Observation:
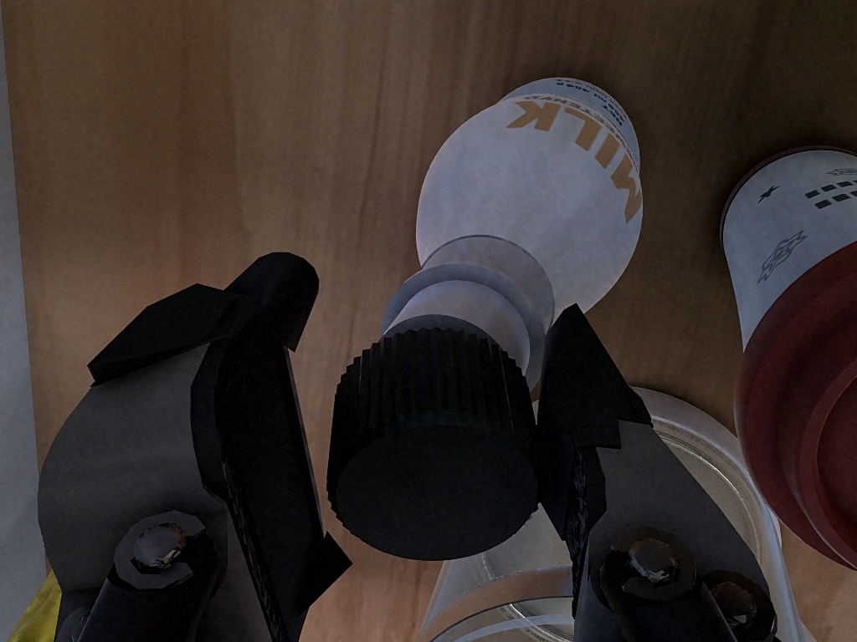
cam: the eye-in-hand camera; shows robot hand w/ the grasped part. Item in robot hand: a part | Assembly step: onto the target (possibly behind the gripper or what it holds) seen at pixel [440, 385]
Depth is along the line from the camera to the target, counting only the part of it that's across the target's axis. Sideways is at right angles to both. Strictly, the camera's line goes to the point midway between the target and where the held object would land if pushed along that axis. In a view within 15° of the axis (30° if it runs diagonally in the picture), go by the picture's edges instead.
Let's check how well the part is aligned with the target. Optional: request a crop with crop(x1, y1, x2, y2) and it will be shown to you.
crop(280, 270, 580, 570)
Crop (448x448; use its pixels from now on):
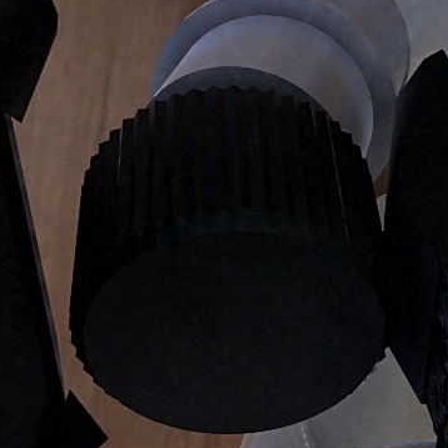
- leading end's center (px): [227, 201]
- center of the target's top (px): [239, 172]
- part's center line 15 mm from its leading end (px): [232, 304]
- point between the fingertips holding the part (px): [223, 122]
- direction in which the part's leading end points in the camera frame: [-0.03, -0.59, 0.81]
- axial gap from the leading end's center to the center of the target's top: 7.0 mm
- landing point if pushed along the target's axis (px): [241, 172]
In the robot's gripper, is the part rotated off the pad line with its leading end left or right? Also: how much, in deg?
0°
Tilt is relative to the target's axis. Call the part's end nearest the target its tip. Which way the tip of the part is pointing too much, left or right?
It points too much to the left.
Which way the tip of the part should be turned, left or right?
It should be turned to the right.
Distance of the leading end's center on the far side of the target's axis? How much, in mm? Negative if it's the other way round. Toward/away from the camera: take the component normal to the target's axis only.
-0.1
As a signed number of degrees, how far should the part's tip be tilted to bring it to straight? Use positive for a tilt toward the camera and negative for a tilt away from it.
-7°
